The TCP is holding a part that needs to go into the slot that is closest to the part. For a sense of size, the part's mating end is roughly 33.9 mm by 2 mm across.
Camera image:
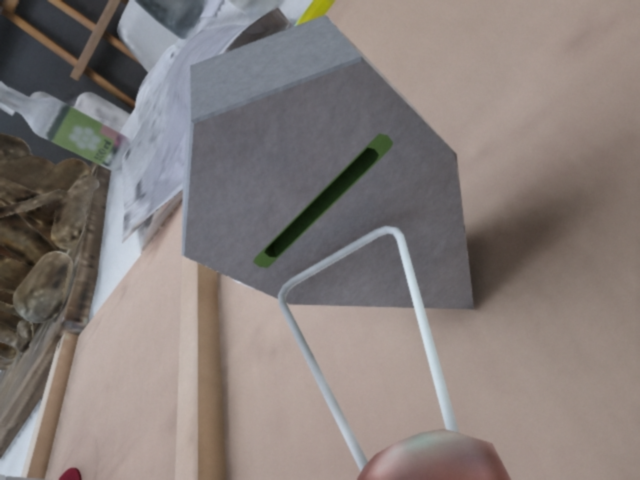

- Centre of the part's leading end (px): [334, 254]
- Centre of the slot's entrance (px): [318, 206]
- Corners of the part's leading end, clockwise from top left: [281, 281], [385, 221], [388, 226], [285, 285]
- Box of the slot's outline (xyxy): [261, 145, 381, 259]
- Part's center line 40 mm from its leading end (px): [388, 403]
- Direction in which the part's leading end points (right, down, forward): [-0.22, -0.63, 0.74]
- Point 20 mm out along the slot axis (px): [341, 266]
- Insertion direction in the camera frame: [-0.22, -0.64, 0.74]
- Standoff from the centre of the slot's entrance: 2.8 mm
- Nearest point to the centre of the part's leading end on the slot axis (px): [321, 214]
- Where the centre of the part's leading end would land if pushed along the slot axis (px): [331, 246]

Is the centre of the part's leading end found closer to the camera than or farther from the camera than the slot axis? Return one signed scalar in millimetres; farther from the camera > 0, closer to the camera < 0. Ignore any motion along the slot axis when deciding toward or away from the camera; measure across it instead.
13.3

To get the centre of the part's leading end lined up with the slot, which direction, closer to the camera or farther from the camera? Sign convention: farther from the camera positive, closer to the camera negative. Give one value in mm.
-13.3

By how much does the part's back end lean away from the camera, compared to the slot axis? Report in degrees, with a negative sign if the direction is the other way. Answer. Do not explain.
-1

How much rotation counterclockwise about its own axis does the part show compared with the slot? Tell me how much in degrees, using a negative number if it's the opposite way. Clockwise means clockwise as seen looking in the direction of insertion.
-17

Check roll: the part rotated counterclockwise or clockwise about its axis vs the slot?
Clockwise

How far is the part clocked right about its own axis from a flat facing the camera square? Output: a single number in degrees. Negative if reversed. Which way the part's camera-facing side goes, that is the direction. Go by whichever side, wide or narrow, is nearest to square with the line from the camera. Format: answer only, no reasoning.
-13
